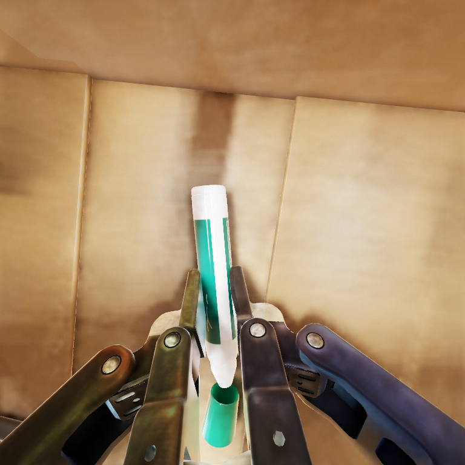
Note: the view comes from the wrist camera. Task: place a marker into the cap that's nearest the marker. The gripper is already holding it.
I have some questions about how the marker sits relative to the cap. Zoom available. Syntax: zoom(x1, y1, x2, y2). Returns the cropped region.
zoom(160, 290, 290, 420)
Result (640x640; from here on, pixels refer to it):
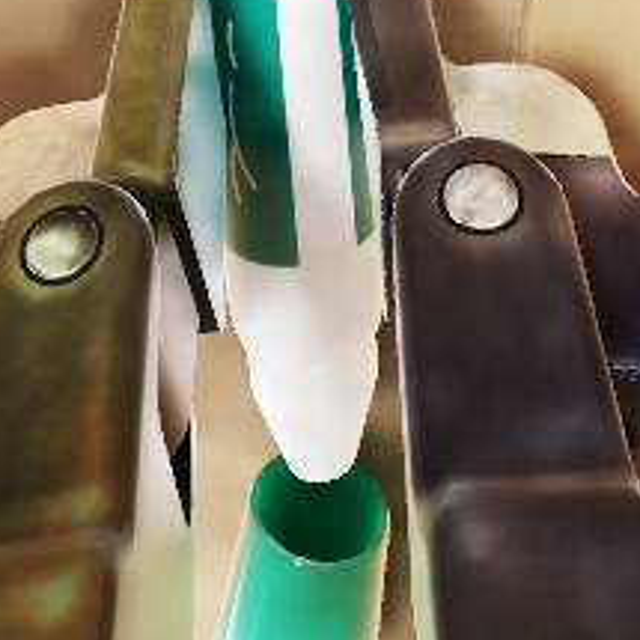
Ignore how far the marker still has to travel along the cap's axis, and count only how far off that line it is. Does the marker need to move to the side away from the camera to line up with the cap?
No
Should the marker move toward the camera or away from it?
toward
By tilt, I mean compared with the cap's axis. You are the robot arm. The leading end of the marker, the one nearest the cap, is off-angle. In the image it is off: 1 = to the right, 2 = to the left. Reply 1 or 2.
1
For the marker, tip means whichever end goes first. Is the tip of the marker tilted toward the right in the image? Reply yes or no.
yes
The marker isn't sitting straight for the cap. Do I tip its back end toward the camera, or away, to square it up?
Away
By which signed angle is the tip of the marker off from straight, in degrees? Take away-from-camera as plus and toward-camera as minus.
+2°
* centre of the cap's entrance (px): x=319, y=503
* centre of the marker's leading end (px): x=321, y=452
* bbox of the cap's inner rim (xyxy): [255, 451, 383, 562]
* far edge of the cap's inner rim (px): x=327, y=453
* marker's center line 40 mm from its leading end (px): x=292, y=119
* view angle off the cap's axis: 48°
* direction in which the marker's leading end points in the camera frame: [0.08, 0.99, 0.10]
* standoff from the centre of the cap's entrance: 5 mm
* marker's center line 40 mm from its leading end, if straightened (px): x=378, y=121
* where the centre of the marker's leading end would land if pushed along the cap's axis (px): x=314, y=491
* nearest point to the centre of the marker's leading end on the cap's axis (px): x=325, y=464
